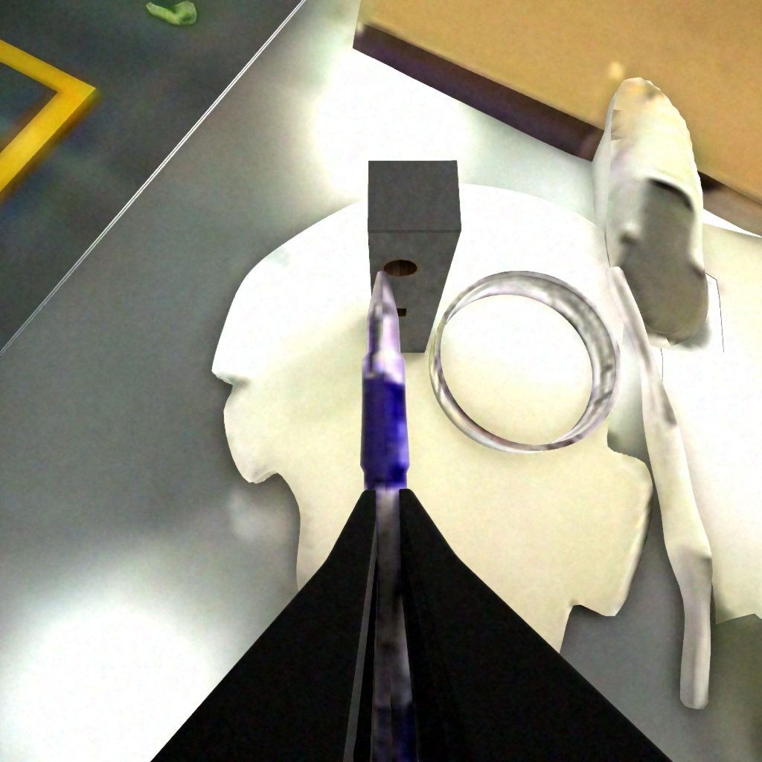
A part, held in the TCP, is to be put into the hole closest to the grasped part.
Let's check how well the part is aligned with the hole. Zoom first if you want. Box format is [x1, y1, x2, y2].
[310, 200, 500, 390]
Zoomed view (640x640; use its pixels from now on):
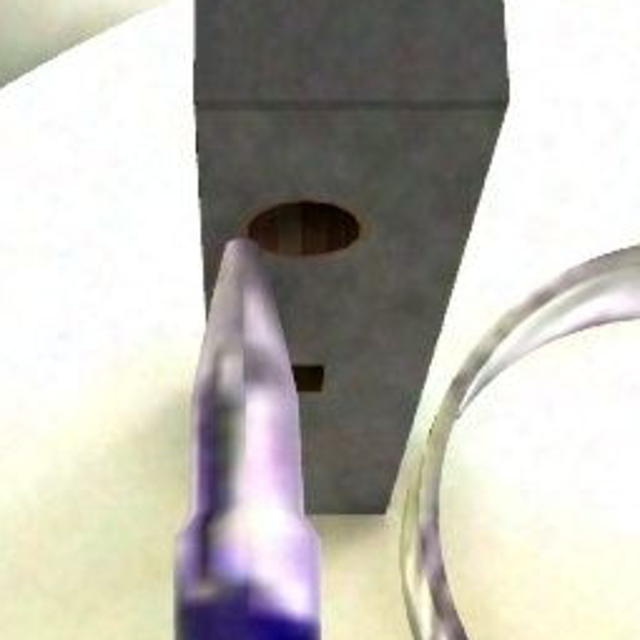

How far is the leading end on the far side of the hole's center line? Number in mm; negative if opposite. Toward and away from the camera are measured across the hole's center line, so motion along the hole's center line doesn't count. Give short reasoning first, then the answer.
Leading end at (242, 244), hole at (303, 231)
Gap along the axis ≈ 3.5 mm
Pushed straight in, it lands at (242, 208)
Its miss has a component of 24.1 px towards the camera
Scale that way ≈ 6.13 px/mm
Offset = 24.1 / 6.13 = 3.9 mm
Answer: -3.9

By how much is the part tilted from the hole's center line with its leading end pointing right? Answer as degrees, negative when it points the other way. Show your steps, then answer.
Leading end at (242, 244)
30 mm back along its center line: (249, 587)
If it were straight, that would be at (244, 578)
The difference has a component of 4.4 px right
At about 12.32 px/mm, that's 4.4 / 12.32 = 0.4 mm
Its tail end leans asin(0.4 / 30) = 1° that way, so its leading end points left
Answer: -1

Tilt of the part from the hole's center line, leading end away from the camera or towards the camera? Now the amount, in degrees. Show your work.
If it were straight, the part would be seen about 60° from end-on
It's seen about 65° from end-on
Its tail end leans 65 - 60 = 5° away from the camera, so its leading end points towards the camera
Answer: towards, 5°
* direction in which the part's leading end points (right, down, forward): [-0.02, -0.98, 0.18]
